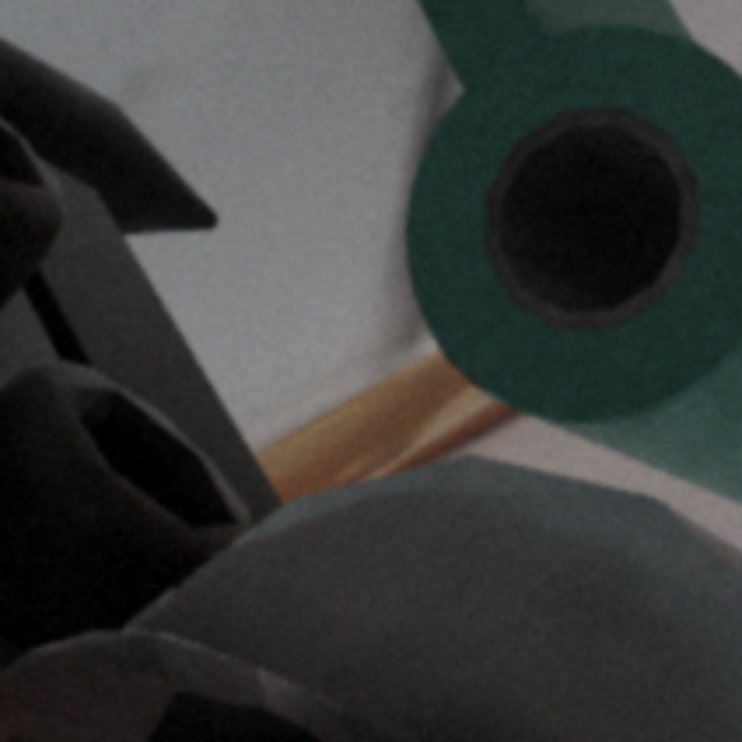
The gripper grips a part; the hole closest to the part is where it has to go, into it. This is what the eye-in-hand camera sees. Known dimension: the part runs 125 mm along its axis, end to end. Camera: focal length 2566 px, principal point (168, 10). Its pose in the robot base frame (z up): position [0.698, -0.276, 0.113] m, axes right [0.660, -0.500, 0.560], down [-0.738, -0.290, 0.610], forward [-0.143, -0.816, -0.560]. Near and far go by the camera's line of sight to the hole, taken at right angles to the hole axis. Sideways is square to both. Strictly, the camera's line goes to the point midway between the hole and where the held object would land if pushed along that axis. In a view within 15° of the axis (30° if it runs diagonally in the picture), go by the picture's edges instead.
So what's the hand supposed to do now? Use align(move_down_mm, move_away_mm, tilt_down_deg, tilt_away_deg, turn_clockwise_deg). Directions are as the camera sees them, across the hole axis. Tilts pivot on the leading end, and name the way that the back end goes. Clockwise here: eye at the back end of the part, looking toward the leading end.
align(-10.4, -5.8, -2, -1, 0)

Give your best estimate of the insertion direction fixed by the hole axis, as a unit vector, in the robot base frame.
[0.00, -1.00, 0.00]

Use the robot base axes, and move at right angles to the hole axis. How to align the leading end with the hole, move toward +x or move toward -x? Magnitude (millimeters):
+x, 12 mm

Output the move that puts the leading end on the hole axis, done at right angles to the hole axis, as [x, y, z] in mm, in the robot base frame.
[11.6, 0.0, 2.5]

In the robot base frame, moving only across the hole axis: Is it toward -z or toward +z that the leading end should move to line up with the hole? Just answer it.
+z
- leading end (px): (210, 221)
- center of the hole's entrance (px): (589, 217)
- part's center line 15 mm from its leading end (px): (52, 158)
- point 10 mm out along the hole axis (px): (526, 179)
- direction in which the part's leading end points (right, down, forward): [0.53, 0.27, 0.80]
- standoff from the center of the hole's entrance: 29 mm
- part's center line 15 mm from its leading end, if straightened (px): (61, 152)
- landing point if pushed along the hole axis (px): (437, 325)
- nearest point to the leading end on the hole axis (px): (384, 92)
